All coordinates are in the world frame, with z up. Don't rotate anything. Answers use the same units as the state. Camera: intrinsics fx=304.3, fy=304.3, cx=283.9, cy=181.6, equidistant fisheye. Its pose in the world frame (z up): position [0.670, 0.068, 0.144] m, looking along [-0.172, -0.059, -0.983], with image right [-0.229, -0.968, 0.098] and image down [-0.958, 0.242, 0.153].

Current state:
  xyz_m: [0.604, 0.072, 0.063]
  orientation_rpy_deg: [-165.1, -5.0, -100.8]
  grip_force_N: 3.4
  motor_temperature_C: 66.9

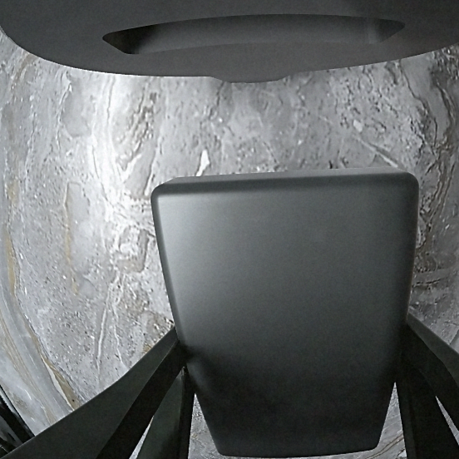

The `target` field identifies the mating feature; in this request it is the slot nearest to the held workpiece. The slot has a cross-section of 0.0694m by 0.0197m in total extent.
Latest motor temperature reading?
66.9 C

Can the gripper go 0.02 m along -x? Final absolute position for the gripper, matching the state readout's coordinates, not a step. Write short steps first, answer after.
Now at [0.604, 0.072, 0.063]
Move by [-0.020, 0.000, 0.000]
x: 0.604 - 0.020 = 0.584
y: 0.072 + 0.000 = 0.072
z: 0.063 + 0.000 = 0.063
So: [0.584, 0.072, 0.063]
